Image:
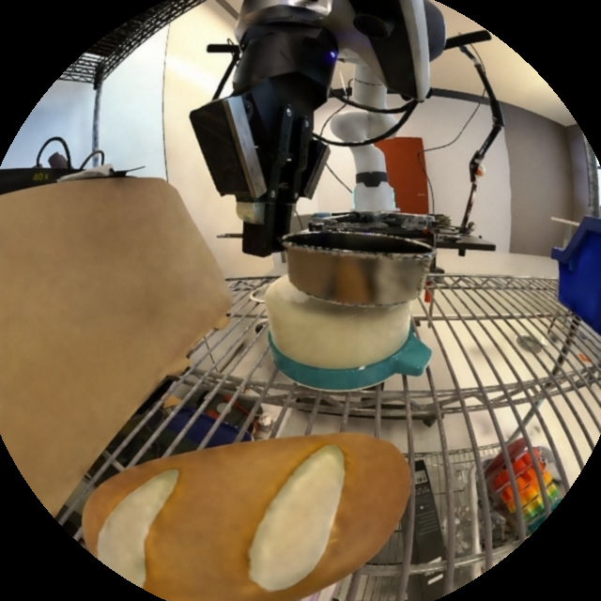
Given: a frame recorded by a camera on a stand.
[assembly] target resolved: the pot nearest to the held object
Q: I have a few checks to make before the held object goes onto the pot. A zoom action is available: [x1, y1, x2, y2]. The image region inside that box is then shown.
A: [210, 190, 530, 510]
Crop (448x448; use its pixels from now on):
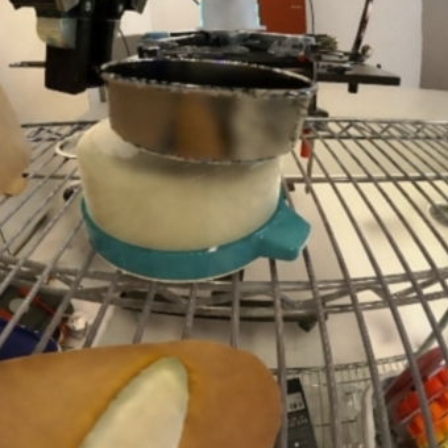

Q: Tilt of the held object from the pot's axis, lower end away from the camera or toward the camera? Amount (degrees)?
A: 1° toward

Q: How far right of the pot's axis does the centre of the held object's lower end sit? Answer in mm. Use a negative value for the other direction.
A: 13.1

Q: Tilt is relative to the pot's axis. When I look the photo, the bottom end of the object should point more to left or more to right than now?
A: right

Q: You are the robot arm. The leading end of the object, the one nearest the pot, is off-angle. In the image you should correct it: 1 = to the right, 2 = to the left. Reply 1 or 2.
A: 1

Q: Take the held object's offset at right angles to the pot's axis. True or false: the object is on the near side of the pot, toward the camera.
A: True

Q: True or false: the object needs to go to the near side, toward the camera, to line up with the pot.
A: False
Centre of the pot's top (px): [178, 124]
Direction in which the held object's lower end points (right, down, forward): [0.00, 0.92, 0.39]
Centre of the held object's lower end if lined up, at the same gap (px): [177, 112]
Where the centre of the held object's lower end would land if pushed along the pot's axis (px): [204, 143]
